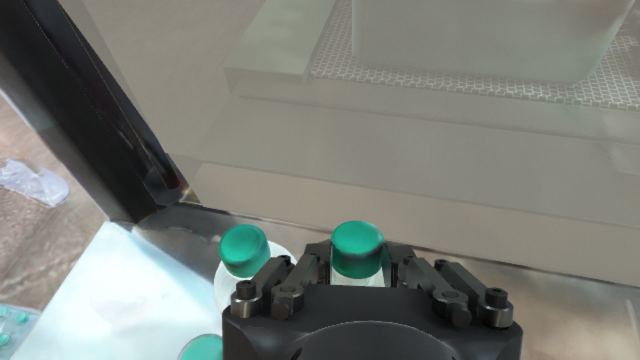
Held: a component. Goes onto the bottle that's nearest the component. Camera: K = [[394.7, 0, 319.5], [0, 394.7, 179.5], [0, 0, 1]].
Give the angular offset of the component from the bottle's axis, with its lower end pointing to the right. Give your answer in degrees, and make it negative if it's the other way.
-1

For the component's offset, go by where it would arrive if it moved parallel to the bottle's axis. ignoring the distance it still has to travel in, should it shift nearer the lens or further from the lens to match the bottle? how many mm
further from the lens, 2.4 mm

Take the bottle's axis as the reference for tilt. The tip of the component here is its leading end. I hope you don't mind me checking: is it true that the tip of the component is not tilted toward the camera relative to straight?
No

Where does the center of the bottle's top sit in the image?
[349, 259]

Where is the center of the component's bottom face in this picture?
[356, 258]

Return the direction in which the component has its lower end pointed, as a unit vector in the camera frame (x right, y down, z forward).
[0.01, 0.81, 0.58]

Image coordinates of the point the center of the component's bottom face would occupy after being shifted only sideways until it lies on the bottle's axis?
[349, 254]

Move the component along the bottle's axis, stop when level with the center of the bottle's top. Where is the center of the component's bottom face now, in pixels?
[356, 263]
